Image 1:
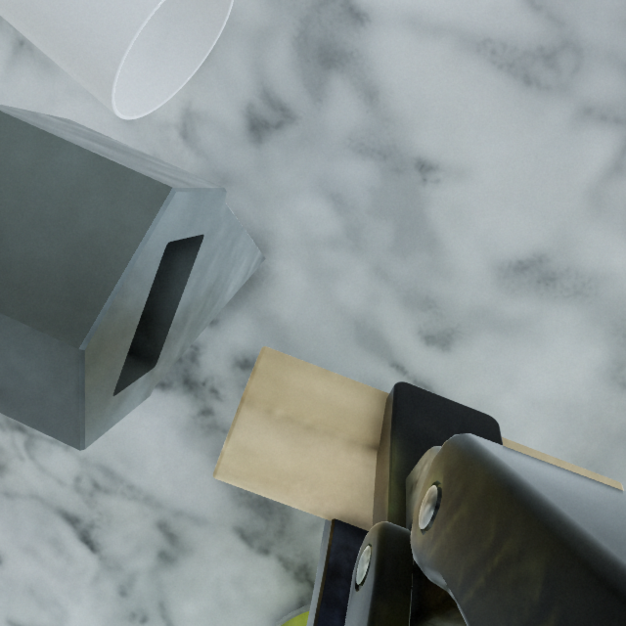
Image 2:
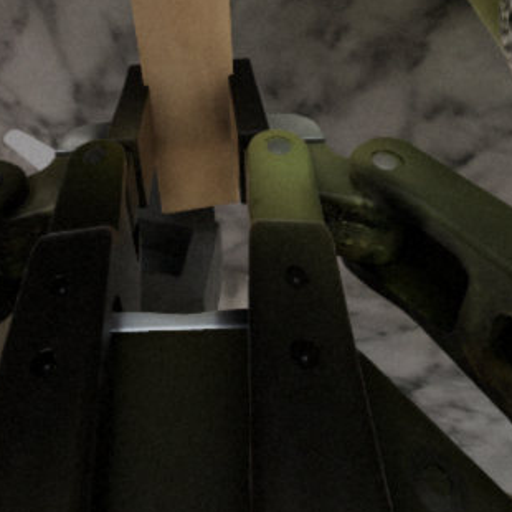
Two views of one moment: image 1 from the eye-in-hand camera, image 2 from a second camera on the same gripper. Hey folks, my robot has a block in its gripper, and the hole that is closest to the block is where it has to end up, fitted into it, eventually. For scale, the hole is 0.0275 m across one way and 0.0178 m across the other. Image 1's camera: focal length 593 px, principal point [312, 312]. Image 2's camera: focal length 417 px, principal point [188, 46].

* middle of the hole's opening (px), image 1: [160, 311]
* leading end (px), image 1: [236, 411]
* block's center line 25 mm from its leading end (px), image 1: [356, 457]
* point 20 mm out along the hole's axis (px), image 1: [267, 360]
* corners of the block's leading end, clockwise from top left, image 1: [263, 343], [232, 423], [210, 478], [241, 397]
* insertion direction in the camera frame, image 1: [-0.91, -0.41, 0.05]
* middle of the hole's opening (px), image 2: [149, 243]
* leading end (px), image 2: [198, 192]
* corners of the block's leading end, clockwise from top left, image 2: [159, 182], [229, 171], [239, 202], [162, 215]
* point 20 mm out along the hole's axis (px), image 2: [140, 205]
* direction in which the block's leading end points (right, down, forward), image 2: [0.08, 0.91, 0.41]
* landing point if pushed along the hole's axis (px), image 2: [201, 225]
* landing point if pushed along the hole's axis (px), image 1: [155, 374]

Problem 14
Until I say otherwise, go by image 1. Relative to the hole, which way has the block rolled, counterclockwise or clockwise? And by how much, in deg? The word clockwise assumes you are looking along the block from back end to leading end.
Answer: counterclockwise, 23°

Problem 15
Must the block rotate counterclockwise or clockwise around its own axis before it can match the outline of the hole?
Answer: clockwise

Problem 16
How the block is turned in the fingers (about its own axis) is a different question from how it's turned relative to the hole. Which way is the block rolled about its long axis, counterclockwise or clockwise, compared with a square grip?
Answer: counterclockwise

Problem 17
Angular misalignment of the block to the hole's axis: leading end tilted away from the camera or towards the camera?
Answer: towards

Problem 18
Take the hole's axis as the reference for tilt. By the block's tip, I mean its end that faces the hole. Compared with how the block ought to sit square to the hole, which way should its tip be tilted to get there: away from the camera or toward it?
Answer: Away from the camera

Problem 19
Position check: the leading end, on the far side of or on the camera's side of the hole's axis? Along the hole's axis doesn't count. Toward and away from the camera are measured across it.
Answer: far side

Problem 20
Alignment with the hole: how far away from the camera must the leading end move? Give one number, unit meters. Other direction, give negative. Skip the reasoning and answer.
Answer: -0.0160

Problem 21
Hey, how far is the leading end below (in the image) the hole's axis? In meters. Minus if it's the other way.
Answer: 0.0106

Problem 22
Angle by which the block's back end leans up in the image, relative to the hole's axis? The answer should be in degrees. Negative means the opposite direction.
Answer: 4

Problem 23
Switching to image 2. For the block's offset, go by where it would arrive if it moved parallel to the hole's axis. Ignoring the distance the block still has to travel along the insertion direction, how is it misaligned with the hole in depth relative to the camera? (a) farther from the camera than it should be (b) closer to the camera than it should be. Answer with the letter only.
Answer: a

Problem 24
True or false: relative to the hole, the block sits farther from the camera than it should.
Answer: True
